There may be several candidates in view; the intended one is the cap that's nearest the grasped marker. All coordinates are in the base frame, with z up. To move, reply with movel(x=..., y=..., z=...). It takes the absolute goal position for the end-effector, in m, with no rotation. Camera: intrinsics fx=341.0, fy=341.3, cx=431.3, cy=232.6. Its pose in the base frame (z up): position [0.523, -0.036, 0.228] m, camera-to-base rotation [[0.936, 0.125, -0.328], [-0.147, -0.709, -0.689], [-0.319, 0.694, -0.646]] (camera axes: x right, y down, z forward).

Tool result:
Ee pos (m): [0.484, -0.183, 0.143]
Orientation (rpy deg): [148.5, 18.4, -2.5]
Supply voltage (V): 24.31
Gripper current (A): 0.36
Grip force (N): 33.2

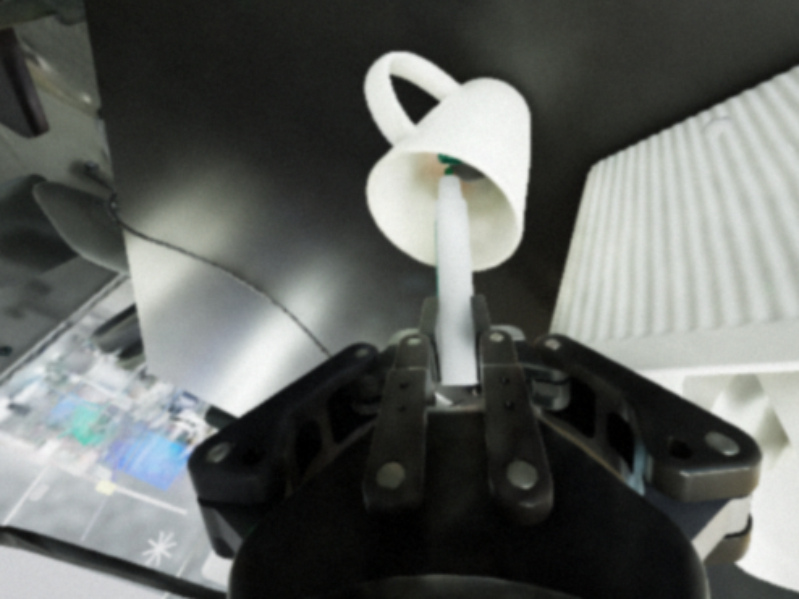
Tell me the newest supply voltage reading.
24.31 V

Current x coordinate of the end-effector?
0.484
